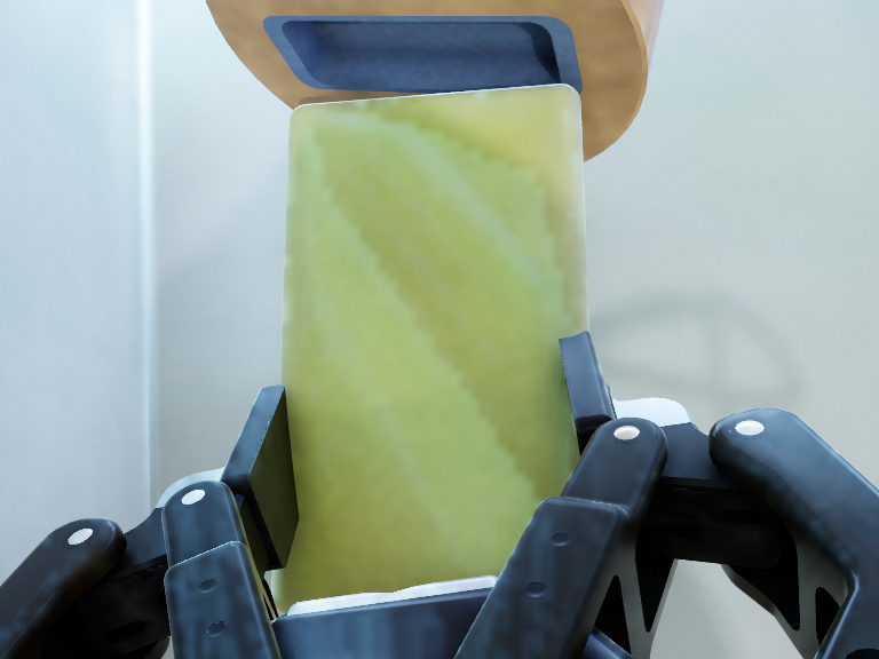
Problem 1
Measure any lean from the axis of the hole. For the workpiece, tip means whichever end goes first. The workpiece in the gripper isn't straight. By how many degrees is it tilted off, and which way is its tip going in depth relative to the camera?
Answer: 4°, tip toward the camera
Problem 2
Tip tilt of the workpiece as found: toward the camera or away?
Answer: As found, the tip is tilted 4° toward the camera.
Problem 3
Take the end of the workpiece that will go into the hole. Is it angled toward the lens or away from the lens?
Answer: Toward the lens
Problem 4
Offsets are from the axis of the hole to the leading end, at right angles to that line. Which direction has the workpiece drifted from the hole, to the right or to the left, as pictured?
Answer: It has drifted to the right.
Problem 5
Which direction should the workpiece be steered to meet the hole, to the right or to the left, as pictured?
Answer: It should be steered to the left.
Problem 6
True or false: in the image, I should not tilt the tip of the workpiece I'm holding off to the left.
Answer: True
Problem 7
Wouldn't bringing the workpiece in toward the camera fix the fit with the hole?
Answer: Yes
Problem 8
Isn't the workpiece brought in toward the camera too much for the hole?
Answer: No
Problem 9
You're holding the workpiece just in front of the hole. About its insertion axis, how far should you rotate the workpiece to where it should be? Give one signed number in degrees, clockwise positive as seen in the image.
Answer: -9°
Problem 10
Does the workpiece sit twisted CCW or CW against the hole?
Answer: It sits twisted 9° CW.
